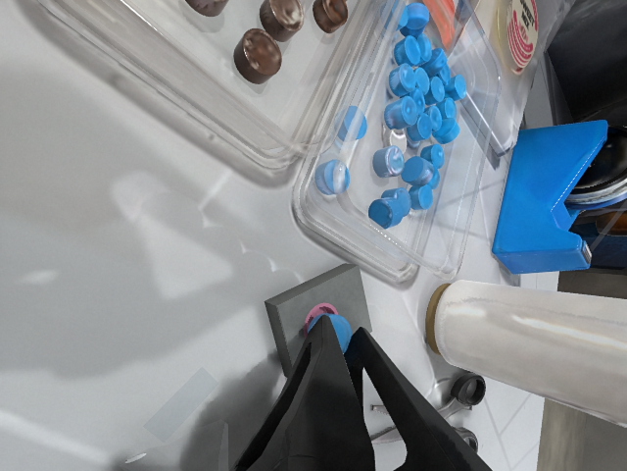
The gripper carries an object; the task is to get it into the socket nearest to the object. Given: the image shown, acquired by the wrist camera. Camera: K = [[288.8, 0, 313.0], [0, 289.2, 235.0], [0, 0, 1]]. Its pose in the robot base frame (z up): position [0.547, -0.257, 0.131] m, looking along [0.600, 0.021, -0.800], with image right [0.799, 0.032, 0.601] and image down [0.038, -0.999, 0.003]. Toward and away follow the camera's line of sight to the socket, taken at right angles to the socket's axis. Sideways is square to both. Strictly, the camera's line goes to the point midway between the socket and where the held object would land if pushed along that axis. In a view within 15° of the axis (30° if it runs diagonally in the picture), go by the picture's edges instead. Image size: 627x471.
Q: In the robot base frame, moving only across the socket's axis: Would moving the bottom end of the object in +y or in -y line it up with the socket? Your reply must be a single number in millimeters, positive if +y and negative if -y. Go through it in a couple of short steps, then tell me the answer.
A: Move down in the image ≈ -2.6 mm, along [-0.43, -0.90, 0.00]
Move away from the camera ≈ -0.2 mm, along [0.90, -0.43, 0.00]
y: -2.6 × -0.9 + -0.2 × -0.43 = 2.4 mm
So: 2.4
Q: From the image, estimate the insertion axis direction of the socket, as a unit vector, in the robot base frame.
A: [0.00, 0.00, -1.00]
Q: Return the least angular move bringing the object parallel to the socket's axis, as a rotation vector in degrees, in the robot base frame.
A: [9, 14, 0]
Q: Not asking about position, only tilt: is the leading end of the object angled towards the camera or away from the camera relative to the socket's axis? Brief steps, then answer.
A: If it were straight, the object would be seen about 43° from end-on
It's seen about 27° from end-on
Its back end leans 43 - 27 = 16° towards the camera, so its leading end points away from the camera
So: Away
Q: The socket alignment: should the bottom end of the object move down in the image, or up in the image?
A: Up
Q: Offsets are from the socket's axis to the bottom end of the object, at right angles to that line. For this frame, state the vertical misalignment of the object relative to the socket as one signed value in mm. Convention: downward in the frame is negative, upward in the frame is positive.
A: -2.6 mm
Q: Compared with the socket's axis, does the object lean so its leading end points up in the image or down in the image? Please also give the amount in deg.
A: Down, 2°
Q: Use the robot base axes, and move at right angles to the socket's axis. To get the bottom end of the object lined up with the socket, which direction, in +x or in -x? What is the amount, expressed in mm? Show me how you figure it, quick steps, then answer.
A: Move down in the image ≈ -2.6 mm, along [-0.43, -0.90, 0.00]
Move away from the camera ≈ -0.2 mm, along [0.90, -0.43, 0.00]
x: -2.6 × -0.43 + -0.2 × 0.9 = 0.9 mm
So: +x, 0.9 mm
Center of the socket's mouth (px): [322, 325]
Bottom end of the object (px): [324, 332]
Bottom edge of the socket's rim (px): [315, 345]
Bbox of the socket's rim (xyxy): [306, 306, 336, 345]
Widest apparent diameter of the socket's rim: 40 px
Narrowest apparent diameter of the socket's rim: 29 px
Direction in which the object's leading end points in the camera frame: [-0.39, 0.16, 0.91]
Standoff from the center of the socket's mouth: 2.9 mm
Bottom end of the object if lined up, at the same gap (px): [325, 327]
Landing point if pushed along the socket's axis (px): [320, 330]
